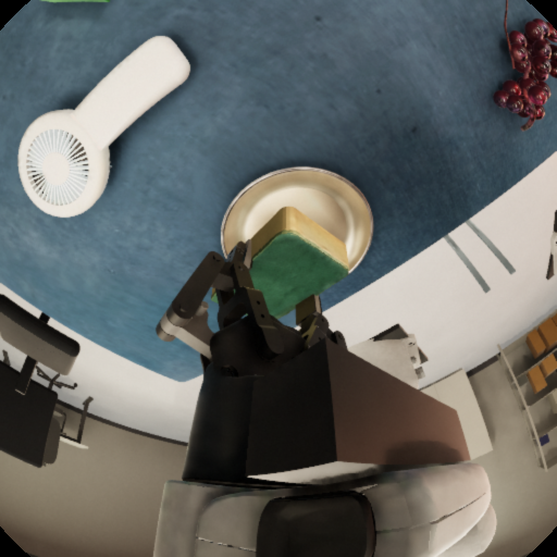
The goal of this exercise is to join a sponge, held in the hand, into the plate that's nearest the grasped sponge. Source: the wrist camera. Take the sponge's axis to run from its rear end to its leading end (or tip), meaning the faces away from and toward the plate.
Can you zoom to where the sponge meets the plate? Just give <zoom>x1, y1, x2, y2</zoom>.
<zoom>130, 40, 440, 350</zoom>
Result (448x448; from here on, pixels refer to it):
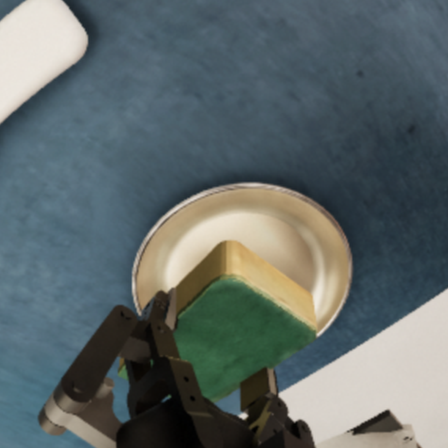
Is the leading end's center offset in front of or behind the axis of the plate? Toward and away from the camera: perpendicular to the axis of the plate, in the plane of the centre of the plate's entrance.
Behind
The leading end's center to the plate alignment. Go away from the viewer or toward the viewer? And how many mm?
8.1 mm toward
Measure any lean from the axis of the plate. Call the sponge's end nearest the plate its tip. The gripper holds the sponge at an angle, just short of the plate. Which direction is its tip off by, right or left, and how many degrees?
Right, 6 degrees
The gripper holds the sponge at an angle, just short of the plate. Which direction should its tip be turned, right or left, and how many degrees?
Left, 6 degrees
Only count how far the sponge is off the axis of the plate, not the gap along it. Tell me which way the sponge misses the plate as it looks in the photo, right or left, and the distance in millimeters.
Left, 22.4 millimeters
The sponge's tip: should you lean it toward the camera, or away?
away
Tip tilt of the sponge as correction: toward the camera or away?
As correction, the tip should be tilted 7° away from the camera.
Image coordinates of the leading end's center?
(213, 319)
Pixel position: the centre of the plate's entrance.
(245, 291)
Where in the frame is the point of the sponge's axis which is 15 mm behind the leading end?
(212, 339)
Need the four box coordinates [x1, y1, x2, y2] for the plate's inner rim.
[137, 189, 348, 365]
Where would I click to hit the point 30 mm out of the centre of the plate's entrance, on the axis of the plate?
(252, 322)
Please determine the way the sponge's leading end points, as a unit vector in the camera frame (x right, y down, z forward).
[0.02, -0.79, 0.62]
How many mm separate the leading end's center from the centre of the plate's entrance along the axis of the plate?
12.7 mm
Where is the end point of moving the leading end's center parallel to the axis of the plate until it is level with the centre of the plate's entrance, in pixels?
(211, 306)
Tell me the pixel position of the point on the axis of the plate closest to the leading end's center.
(248, 303)
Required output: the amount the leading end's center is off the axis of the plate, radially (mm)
23.9
